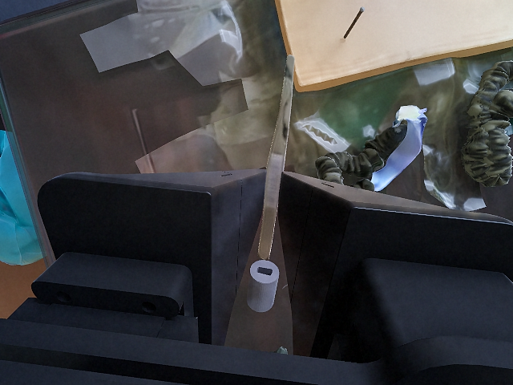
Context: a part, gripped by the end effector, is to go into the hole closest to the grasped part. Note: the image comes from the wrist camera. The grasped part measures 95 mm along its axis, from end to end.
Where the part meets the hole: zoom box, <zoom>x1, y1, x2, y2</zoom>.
<zoom>210, 200, 320, 310</zoom>
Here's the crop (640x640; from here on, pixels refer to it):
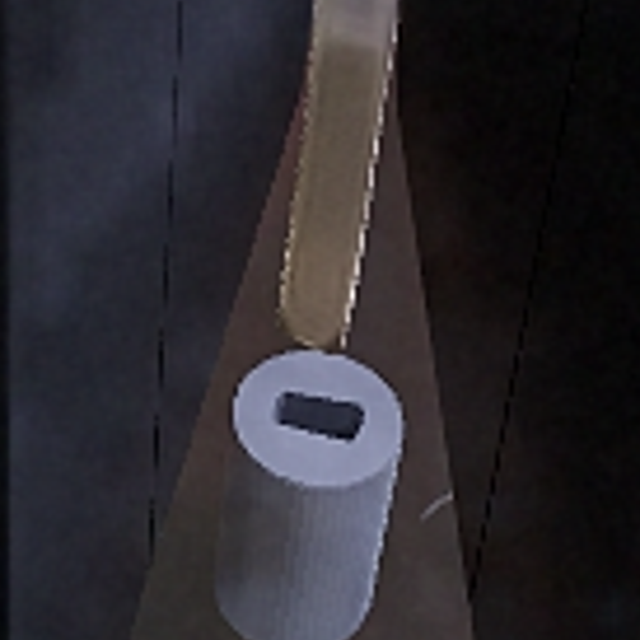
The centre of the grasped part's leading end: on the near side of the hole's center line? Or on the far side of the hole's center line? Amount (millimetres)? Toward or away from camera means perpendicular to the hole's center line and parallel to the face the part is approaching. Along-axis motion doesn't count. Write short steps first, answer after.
Leading end at [311, 348], hole at [317, 415]
Gap along the axis ≈ 17.3 mm
Pushed straight in, it lands at [292, 475]
Its miss has a component of 63.4 px to the near side
Scale that way ≈ 8.31 px/mm
Offset = 63.4 / 8.31 = 7.6 mm
Answer: near side, 7.6 mm
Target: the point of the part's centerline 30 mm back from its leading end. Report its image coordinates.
[348, 81]
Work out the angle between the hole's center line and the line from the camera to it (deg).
41°
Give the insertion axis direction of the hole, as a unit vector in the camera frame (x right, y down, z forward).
[-0.09, 0.83, 0.55]
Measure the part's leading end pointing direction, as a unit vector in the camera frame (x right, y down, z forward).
[-0.08, 0.83, 0.55]
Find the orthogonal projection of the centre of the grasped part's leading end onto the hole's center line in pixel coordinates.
[337, 289]
